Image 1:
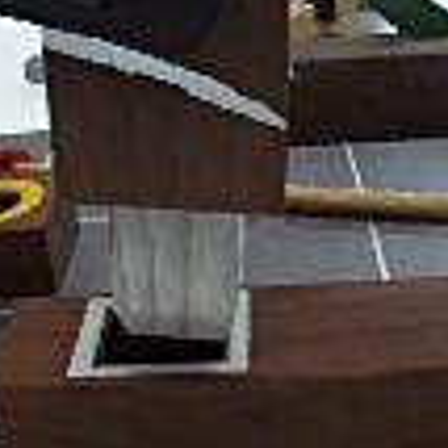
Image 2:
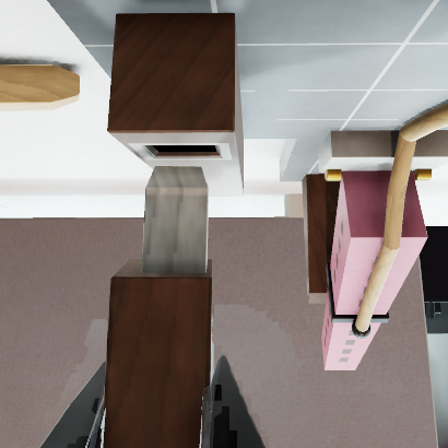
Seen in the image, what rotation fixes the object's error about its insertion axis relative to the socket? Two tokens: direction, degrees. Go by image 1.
anticlockwise 3.4
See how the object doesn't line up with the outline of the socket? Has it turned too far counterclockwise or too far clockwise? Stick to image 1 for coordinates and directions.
clockwise
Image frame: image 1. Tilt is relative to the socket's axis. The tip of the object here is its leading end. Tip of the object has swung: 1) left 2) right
1
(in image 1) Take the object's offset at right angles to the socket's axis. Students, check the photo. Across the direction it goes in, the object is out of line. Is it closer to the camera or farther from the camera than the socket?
Closer
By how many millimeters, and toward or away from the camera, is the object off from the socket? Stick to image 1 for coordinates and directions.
1.1 mm toward the camera.
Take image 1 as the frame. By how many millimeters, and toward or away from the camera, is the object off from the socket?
1.1 mm toward the camera.
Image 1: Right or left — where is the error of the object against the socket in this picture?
Right
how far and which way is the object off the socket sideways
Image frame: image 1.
1.9 mm right
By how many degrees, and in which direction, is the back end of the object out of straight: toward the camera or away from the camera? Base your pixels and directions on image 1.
1.7°, toward the camera
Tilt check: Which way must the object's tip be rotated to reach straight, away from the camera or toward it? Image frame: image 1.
The tip must be rotated 1.7° toward the camera.
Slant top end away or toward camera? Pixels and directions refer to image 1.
away
